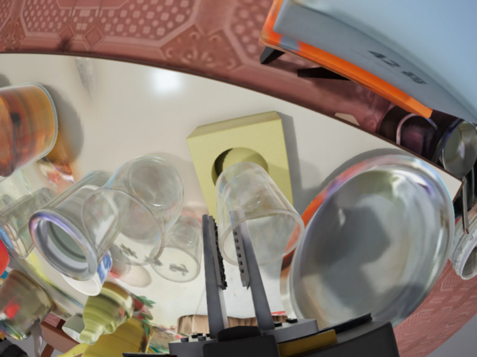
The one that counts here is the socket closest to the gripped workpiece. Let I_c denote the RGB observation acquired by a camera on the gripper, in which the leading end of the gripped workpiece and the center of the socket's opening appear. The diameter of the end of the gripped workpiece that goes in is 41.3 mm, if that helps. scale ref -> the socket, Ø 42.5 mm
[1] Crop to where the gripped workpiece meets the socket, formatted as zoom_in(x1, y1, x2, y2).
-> zoom_in(160, 100, 310, 250)
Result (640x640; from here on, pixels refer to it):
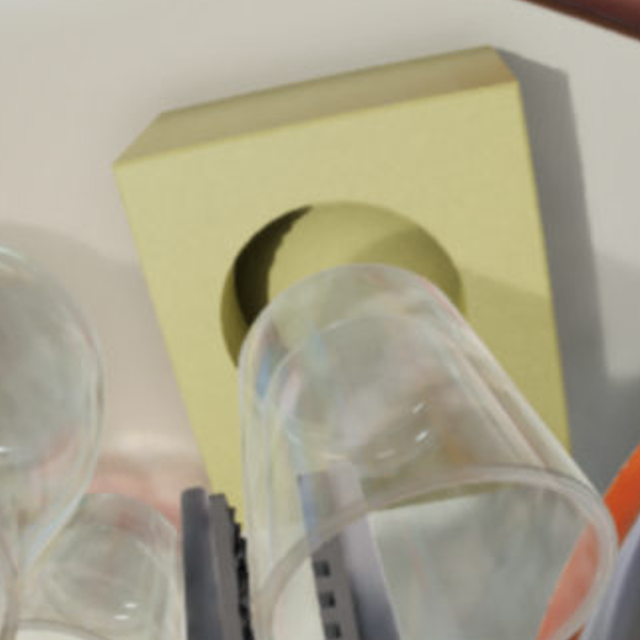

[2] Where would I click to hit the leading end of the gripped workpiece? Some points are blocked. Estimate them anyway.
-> (349, 355)

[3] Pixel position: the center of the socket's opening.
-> (343, 319)

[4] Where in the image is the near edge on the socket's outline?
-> (351, 200)

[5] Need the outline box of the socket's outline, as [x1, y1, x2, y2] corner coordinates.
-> [220, 201, 467, 426]

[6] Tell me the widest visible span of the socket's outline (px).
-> 247 px

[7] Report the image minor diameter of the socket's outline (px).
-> 224 px

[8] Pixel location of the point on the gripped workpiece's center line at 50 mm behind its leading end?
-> (434, 583)

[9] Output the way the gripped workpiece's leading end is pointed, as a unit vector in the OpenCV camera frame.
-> [-0.21, -0.58, 0.79]

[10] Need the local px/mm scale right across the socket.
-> 5.8

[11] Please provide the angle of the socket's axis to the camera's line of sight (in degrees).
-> 24°

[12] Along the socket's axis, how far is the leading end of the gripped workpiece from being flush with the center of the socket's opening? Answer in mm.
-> 7.0 mm

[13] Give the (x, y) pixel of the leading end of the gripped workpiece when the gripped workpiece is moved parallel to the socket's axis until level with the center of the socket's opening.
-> (350, 338)

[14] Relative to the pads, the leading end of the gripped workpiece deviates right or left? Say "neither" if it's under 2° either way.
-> left

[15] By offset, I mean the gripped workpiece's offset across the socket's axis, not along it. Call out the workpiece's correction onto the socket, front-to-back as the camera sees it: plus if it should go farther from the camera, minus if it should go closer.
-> -3.5 mm

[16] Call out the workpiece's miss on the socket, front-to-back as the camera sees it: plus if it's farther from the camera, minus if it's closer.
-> +3.5 mm

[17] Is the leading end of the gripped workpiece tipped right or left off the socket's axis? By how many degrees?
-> left, 15°

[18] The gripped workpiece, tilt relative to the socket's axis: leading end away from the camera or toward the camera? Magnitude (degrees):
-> toward, 11°

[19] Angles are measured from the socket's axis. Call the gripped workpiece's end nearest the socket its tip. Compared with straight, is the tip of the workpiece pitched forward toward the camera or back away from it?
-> The tip is pitched forward toward the camera.
